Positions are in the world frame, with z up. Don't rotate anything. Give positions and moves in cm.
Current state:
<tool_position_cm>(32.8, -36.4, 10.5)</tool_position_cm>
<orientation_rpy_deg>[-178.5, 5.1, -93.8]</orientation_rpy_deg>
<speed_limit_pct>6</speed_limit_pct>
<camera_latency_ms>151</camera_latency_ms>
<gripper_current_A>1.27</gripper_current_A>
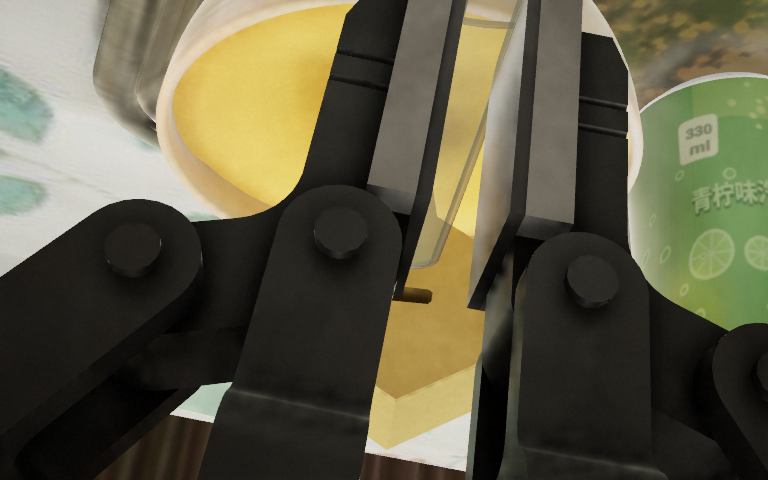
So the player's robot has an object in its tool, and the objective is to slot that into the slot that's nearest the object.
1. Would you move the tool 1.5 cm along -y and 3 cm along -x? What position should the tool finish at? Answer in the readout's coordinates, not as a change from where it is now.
(29.8, -37.9, 10.5)
